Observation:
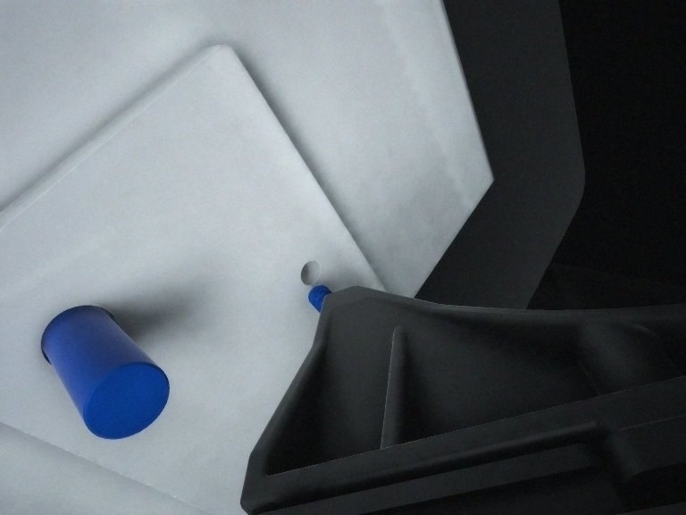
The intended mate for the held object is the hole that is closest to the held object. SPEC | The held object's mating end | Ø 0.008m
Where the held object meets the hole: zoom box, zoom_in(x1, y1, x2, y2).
zoom_in(260, 250, 360, 350)
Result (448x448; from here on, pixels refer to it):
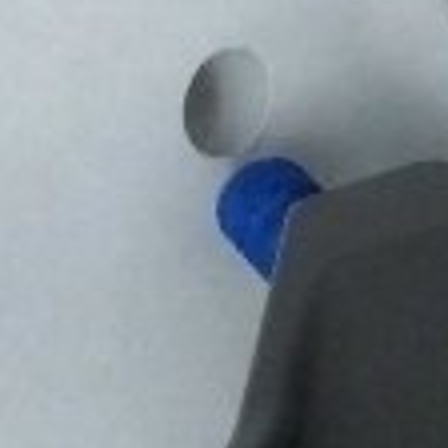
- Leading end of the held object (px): [261, 200]
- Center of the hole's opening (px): [229, 102]
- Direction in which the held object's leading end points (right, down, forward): [-0.46, -0.36, 0.81]
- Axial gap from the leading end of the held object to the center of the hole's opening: 4.5 mm
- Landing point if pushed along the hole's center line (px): [226, 184]
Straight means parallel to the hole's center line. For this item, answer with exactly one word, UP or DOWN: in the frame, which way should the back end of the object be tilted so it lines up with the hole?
UP
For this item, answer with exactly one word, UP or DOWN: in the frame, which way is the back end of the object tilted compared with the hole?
DOWN
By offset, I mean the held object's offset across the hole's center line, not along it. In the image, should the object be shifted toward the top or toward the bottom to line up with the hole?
Toward the top
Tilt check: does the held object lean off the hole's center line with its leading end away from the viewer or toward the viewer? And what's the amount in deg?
Away, 10.7 deg
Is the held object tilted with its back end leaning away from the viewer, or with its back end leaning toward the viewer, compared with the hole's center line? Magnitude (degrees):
Toward, 10.7 deg
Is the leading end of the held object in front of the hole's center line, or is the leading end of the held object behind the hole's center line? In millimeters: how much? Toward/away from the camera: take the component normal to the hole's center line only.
Behind, 3.1 mm
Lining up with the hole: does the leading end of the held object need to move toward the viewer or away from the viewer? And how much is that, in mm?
Toward, 3.1 mm
